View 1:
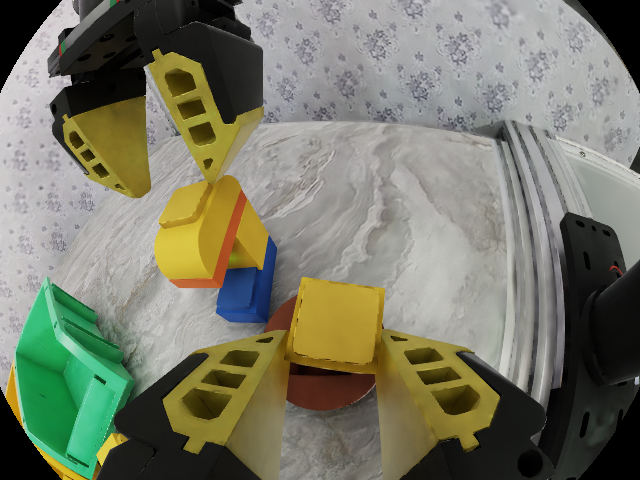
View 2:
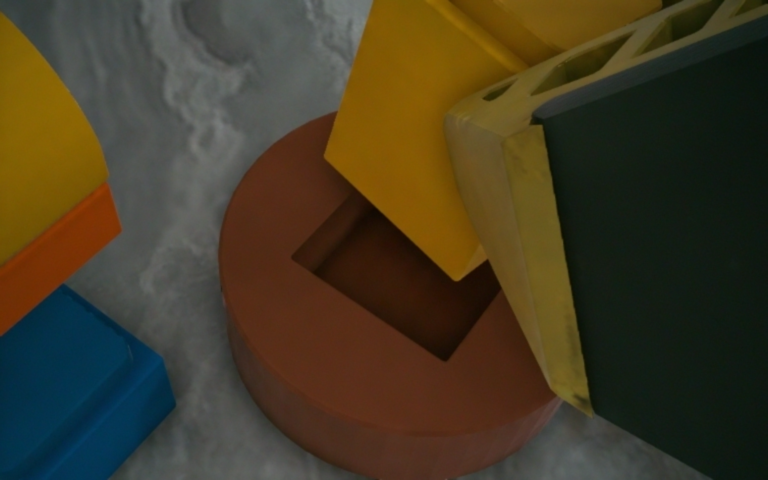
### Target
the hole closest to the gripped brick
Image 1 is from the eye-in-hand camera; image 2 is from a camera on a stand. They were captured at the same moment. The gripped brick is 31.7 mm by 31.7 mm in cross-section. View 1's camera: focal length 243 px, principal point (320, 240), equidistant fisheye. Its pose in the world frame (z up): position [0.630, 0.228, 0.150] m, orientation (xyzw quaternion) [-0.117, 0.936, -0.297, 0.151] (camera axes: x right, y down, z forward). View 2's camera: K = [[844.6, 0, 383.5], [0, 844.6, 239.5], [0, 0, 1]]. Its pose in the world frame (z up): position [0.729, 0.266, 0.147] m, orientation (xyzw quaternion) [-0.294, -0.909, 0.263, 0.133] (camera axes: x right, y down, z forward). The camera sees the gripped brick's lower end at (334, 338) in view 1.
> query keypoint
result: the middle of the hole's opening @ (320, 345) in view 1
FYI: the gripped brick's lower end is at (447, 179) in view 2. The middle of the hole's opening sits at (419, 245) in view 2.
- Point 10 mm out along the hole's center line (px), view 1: (316, 341)
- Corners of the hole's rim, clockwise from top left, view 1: (293, 318), (350, 315), (351, 374), (289, 374)
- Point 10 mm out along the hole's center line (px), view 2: (426, 213)
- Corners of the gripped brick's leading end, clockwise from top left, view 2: (321, 156), (439, 93), (564, 200), (455, 283)
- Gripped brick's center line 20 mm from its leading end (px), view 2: (488, 95)
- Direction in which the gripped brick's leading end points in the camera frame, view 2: [-0.27, 0.61, 0.75]
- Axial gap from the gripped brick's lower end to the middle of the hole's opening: 9 mm
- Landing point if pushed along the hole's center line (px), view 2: (440, 208)
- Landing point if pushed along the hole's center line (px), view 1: (337, 342)
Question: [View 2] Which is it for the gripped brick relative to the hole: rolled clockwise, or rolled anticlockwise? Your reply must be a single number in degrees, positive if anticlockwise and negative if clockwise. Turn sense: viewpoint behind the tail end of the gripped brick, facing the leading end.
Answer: -9.5
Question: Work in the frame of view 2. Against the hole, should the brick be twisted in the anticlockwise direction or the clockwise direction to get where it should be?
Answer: anticlockwise
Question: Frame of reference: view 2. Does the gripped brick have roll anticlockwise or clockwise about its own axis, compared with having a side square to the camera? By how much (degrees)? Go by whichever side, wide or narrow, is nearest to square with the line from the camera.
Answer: Clockwise, 22.7°
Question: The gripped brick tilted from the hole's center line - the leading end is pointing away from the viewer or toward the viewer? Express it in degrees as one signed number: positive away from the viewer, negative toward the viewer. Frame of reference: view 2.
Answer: -7.1
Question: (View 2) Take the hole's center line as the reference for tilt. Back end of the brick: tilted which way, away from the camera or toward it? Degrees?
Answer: Away from the camera, 7.1°
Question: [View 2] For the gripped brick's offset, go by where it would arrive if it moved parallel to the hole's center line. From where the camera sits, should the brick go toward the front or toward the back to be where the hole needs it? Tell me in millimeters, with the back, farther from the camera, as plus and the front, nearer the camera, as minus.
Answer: -9 mm
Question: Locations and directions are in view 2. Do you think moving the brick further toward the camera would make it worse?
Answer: No
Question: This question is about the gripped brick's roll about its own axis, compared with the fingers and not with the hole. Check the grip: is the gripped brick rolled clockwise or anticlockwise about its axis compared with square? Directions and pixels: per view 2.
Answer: Clockwise
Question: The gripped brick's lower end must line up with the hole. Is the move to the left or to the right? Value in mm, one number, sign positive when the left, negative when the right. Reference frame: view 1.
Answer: 9
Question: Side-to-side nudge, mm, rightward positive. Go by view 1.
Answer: -9 mm
